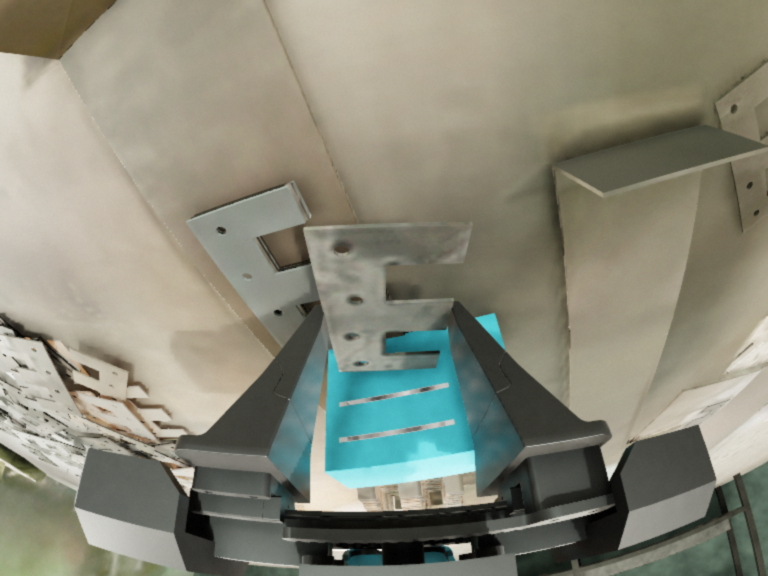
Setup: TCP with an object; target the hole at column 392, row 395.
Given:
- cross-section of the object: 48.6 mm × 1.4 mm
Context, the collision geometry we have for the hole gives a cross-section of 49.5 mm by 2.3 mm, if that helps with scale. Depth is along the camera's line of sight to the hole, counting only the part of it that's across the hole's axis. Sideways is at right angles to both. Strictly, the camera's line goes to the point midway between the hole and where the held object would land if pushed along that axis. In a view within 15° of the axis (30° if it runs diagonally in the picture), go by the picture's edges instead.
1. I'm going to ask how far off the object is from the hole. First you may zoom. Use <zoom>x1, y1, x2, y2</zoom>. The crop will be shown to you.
<zoom>240, 190, 560, 510</zoom>
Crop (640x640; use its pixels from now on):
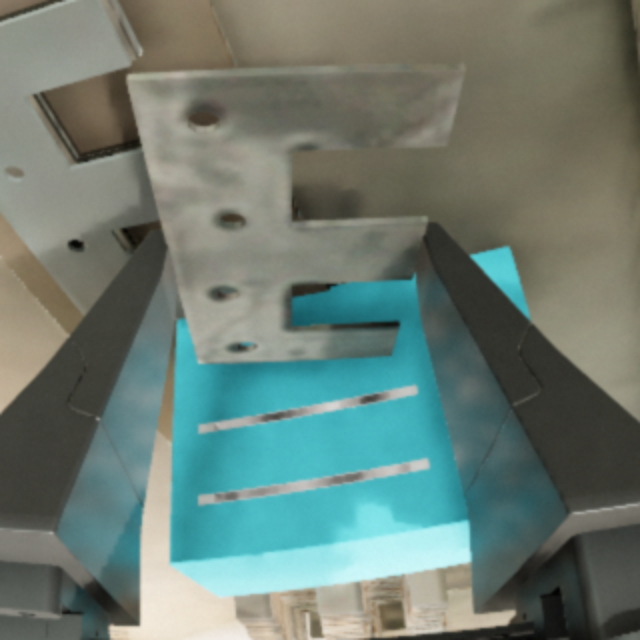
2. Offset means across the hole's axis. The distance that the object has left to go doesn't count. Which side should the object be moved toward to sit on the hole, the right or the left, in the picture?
left
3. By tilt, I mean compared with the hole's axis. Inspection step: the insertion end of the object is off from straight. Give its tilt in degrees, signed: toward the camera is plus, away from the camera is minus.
-14°
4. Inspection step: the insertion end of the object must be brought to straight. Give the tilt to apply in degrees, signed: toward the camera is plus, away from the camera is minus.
14°
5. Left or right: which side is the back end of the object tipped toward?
Right
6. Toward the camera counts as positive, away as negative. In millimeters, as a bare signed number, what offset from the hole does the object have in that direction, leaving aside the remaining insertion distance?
-8.2
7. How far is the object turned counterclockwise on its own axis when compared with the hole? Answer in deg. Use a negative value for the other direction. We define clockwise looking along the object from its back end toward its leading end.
-2
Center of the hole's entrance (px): (305, 411)
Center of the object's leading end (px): (295, 358)
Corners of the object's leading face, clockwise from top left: (198, 359), (390, 351), (391, 356), (198, 364)
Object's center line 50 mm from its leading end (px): (295, 257)
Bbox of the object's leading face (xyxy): [198, 351, 391, 364]
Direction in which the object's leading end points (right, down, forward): [0.00, 0.57, 0.82]
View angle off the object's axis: 23°
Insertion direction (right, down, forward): [0.28, 0.65, 0.70]
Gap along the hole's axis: 11.2 mm
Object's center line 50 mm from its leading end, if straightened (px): (227, 235)
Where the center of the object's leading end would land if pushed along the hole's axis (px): (306, 379)
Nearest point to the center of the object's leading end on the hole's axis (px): (293, 391)
